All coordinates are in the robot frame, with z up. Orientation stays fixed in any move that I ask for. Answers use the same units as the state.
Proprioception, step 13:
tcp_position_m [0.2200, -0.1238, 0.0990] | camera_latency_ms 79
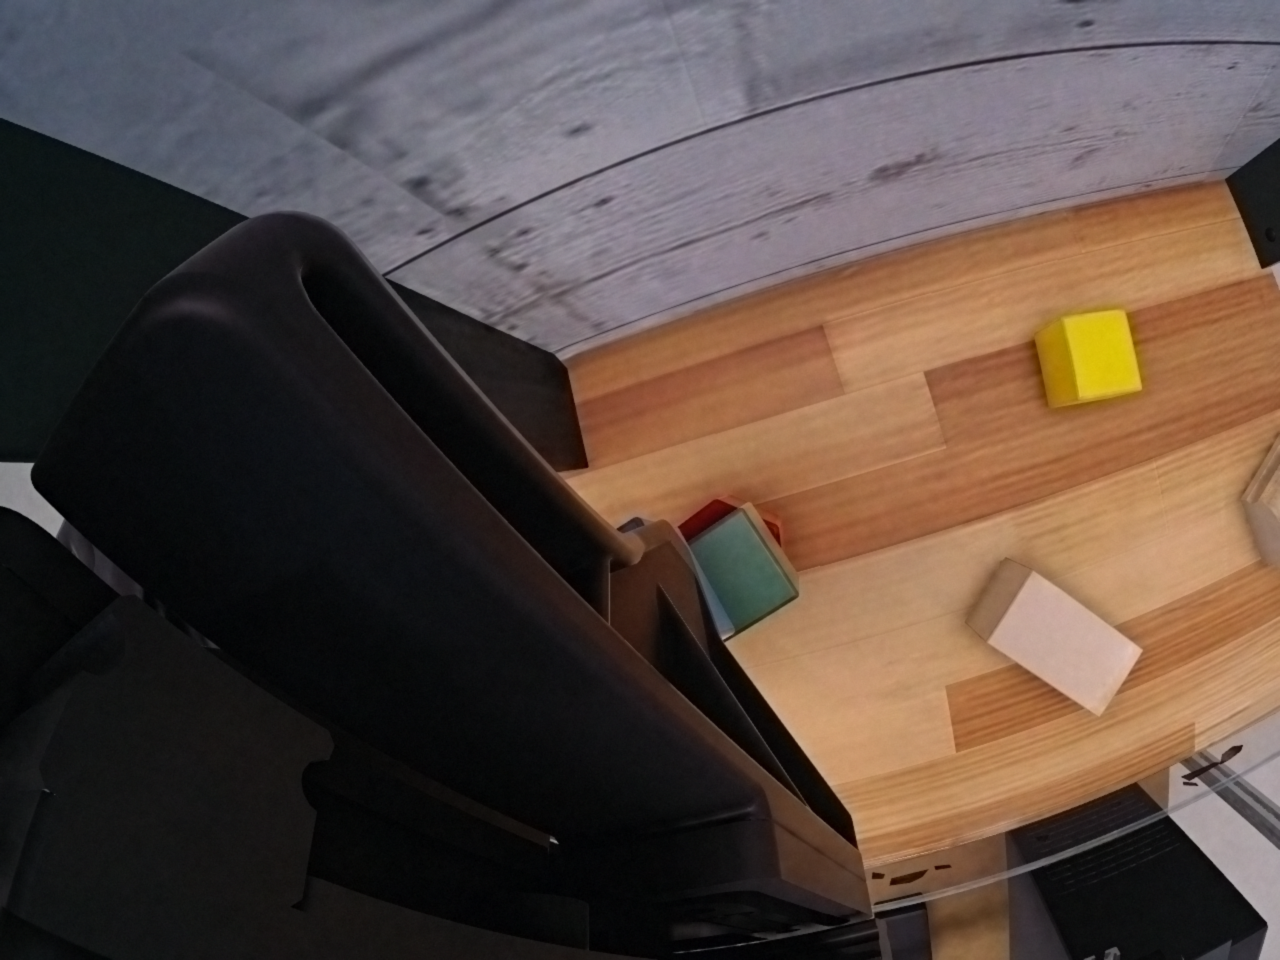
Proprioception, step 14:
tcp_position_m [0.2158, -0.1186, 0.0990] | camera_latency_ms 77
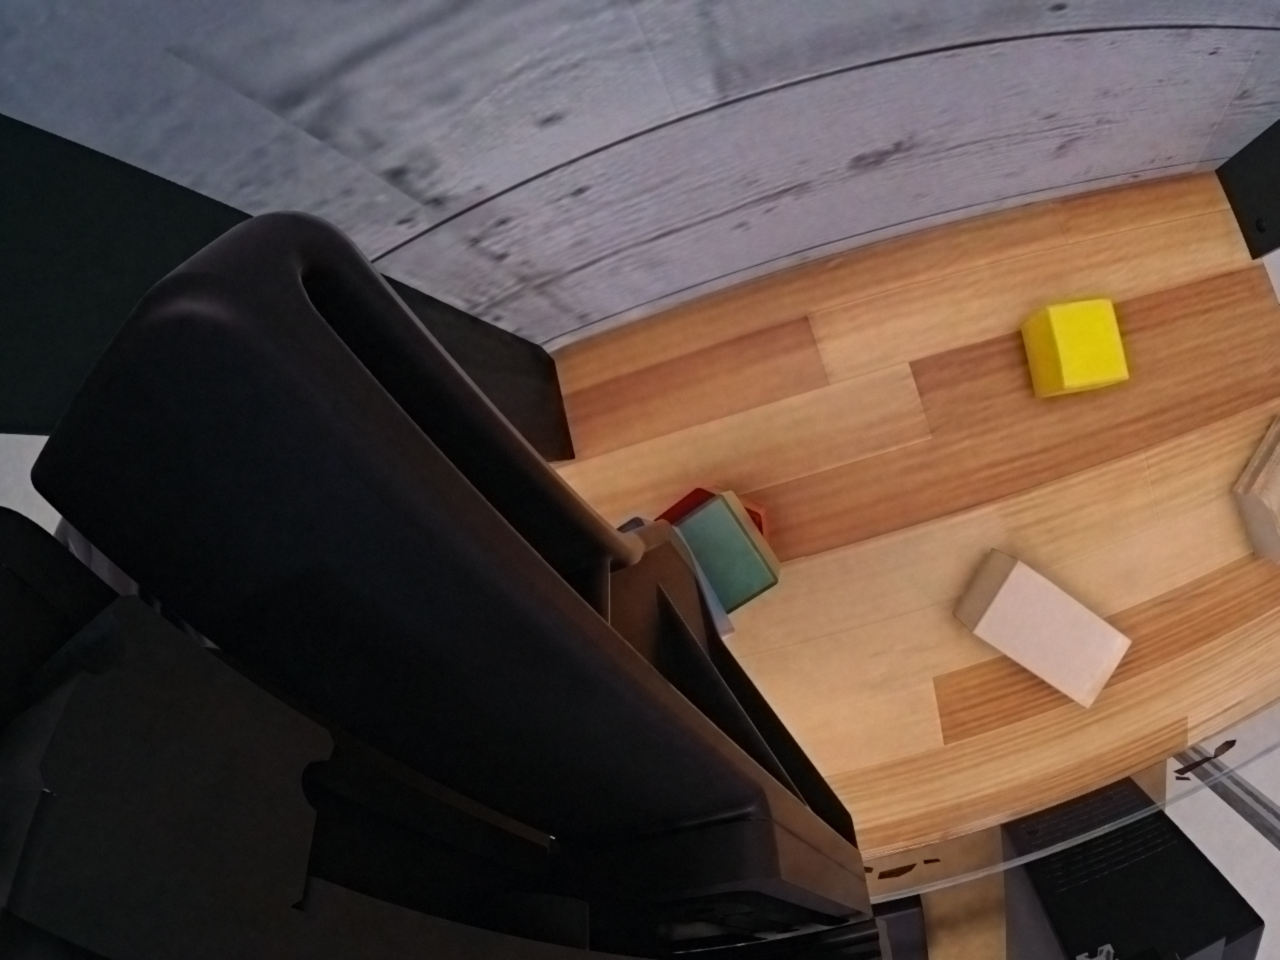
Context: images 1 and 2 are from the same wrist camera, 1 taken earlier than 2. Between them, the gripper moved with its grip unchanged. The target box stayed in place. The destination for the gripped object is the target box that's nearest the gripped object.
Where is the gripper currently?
[0.2158, -0.1186, 0.0990]

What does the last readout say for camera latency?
77 ms

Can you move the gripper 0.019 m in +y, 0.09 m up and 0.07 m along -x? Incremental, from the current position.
[-0.0700, 0.0190, 0.0900]
